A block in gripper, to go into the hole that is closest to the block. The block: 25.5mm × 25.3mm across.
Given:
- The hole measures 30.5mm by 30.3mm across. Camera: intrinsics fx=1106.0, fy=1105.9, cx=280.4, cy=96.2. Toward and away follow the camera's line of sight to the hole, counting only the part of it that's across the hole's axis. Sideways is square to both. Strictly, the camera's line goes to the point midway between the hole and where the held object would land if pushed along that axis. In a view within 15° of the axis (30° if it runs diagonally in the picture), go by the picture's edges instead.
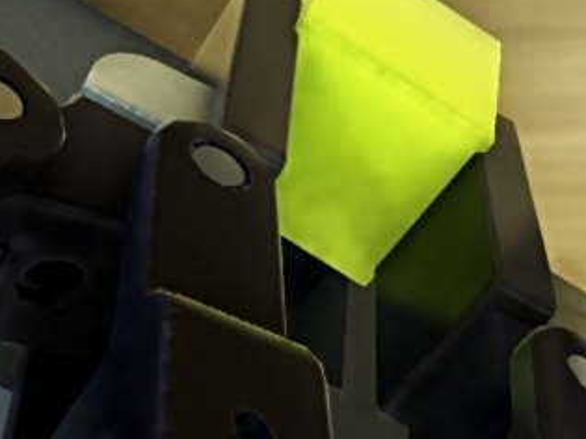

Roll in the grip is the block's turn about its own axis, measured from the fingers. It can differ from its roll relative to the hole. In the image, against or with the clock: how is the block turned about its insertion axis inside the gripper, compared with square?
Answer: with the clock
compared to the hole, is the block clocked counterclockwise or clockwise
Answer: clockwise
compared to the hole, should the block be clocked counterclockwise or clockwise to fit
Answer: counterclockwise
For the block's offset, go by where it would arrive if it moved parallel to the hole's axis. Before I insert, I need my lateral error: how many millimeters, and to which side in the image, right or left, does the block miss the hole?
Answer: 2.2 mm, left
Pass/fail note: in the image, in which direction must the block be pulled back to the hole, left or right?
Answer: Right
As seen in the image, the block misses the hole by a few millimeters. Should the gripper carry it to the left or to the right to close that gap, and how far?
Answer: To the right, 2.2 mm
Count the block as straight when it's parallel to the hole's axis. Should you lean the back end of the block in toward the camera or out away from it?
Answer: away
